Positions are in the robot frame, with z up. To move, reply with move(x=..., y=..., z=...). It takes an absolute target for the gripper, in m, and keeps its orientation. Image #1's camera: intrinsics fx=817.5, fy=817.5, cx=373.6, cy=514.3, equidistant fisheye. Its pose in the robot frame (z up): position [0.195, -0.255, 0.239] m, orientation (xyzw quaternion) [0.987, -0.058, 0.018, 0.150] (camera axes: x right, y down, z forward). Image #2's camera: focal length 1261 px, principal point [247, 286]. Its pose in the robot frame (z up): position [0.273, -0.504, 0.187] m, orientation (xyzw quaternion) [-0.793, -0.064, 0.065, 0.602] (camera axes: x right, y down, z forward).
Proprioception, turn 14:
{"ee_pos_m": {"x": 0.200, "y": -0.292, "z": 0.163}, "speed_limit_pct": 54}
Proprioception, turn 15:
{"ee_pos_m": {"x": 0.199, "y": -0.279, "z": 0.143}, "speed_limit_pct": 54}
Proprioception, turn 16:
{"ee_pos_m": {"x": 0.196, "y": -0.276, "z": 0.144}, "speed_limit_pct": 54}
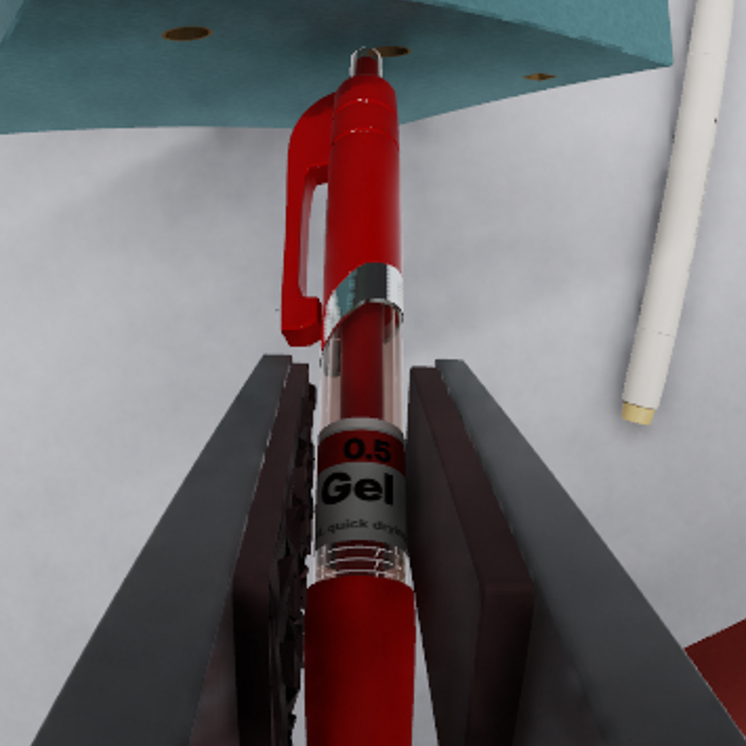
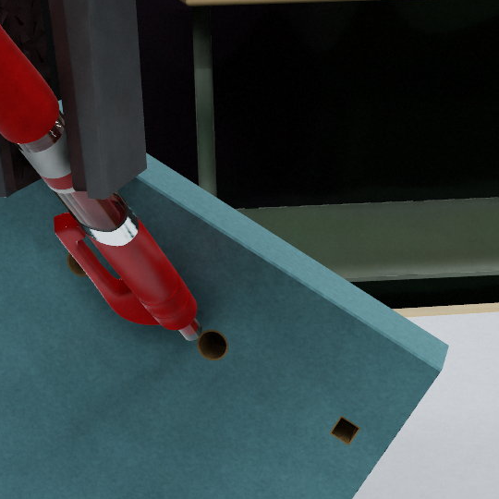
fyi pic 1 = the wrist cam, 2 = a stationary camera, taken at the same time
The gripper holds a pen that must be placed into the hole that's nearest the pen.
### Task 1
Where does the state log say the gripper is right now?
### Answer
{"x": 0.196, "y": -0.276, "z": 0.144}
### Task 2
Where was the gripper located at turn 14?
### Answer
{"x": 0.200, "y": -0.292, "z": 0.163}
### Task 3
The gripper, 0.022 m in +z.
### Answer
move(x=0.196, y=-0.276, z=0.166)
